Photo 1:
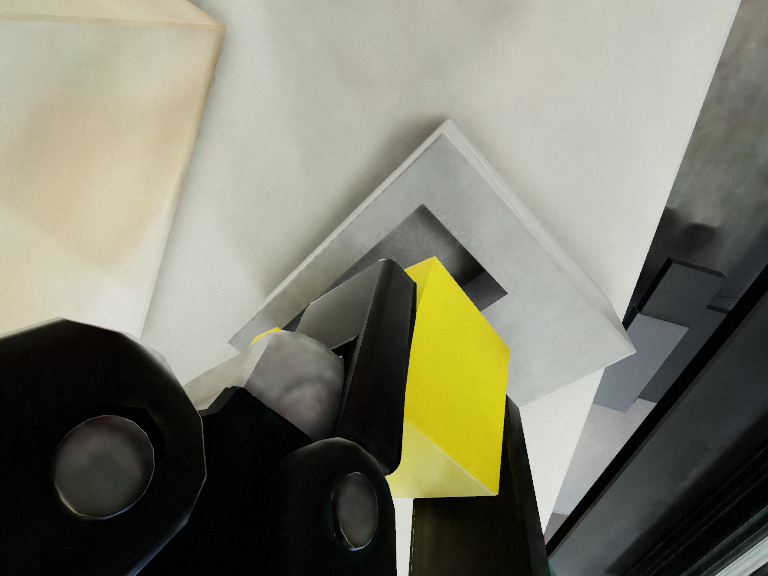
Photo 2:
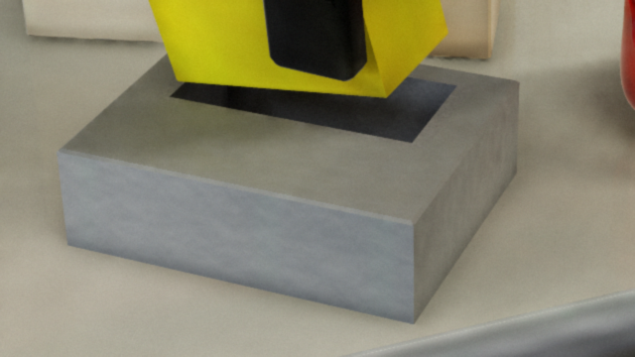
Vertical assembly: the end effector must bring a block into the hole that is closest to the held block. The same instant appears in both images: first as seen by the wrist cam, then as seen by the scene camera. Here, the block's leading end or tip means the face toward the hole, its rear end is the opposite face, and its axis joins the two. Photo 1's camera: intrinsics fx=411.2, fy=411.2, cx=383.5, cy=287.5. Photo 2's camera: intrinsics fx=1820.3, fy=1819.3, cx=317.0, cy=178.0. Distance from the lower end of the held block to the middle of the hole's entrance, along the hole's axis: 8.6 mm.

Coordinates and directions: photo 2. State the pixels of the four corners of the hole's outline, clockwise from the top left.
[169, 96], [224, 44], [457, 85], [411, 142]
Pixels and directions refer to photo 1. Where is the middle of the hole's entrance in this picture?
[375, 319]
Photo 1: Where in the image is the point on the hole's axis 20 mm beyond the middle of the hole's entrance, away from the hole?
[355, 369]
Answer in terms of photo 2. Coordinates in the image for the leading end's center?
[310, 58]
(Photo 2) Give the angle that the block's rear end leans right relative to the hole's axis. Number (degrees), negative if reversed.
-13.6
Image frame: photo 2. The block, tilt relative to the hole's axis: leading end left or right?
right
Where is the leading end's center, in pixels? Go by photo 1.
[367, 340]
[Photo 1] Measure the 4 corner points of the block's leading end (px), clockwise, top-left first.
[256, 335], [435, 253], [509, 347], [325, 394]
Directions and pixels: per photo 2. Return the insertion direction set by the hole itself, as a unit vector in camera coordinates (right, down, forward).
[0.03, 0.86, 0.51]
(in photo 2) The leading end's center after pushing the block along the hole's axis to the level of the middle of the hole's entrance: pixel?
[311, 91]
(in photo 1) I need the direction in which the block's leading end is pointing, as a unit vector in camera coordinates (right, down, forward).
[0.27, -0.66, 0.70]
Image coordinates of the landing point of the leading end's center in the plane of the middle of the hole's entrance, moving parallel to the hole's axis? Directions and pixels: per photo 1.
[375, 321]
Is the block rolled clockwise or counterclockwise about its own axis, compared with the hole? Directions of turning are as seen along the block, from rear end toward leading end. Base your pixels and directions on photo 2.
clockwise
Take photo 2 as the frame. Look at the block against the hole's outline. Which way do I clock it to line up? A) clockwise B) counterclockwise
B
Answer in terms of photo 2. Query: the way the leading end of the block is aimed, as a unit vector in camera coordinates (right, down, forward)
[0.26, 0.83, 0.49]
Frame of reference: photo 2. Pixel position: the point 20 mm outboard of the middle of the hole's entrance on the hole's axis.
[310, 14]
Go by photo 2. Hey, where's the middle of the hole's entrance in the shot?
[313, 91]
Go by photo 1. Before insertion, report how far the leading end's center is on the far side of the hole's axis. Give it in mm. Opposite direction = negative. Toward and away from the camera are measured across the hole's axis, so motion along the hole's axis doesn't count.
0.4
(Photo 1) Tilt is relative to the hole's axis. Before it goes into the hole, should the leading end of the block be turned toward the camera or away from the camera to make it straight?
away
